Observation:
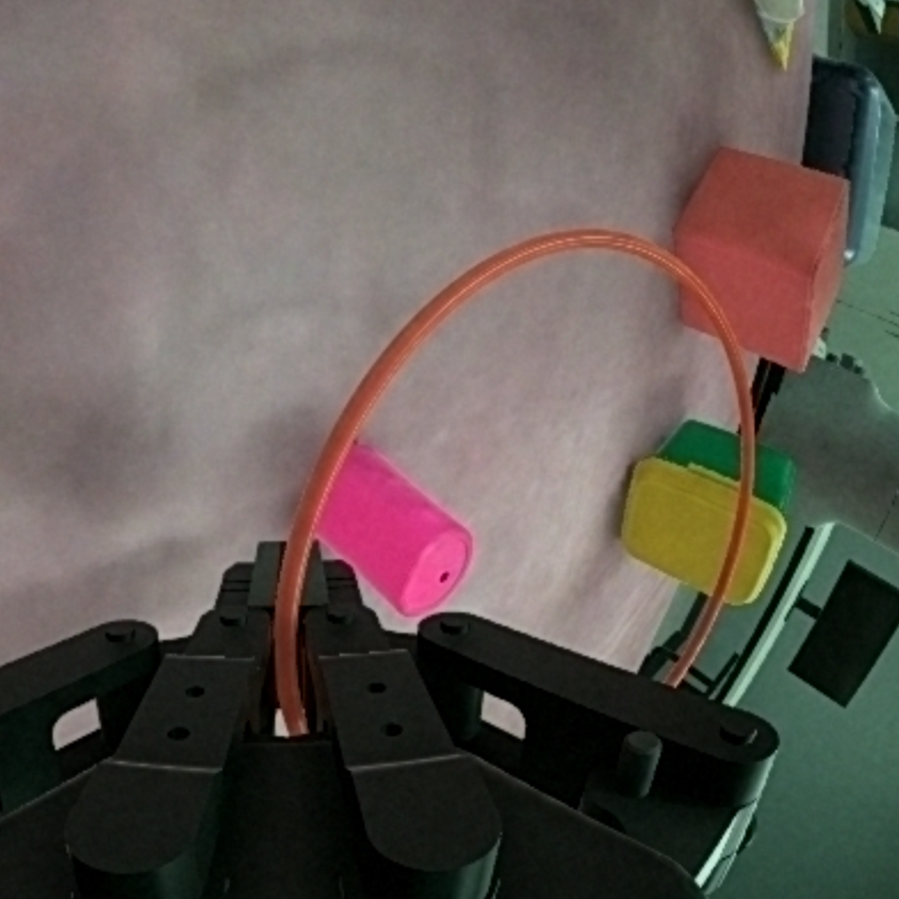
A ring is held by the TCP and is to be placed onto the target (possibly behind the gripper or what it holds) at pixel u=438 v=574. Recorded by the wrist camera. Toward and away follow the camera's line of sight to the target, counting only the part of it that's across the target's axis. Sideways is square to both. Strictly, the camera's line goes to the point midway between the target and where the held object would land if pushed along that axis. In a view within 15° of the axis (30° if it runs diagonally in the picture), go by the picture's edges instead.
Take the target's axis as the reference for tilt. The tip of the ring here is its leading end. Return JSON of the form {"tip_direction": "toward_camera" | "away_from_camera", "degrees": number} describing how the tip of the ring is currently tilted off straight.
{"tip_direction": "away_from_camera", "degrees": 19}
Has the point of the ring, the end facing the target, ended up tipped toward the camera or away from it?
Away from it
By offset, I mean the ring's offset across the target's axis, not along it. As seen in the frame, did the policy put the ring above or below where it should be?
Above
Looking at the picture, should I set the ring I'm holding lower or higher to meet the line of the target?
lower
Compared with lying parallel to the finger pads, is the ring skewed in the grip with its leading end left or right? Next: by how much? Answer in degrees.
Hard to tell from this view: somewhere between 34° left and 1° right. A closer look or another angle would help.
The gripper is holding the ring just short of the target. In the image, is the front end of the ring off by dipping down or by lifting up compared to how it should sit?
down
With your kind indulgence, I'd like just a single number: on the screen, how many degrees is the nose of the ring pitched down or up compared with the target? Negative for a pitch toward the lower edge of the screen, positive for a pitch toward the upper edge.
-3°
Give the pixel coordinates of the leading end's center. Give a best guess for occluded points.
(575, 566)
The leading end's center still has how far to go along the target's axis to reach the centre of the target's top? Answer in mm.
33 mm
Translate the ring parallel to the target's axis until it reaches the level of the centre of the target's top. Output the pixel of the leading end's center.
(472, 499)
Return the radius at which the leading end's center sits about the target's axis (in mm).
22 mm
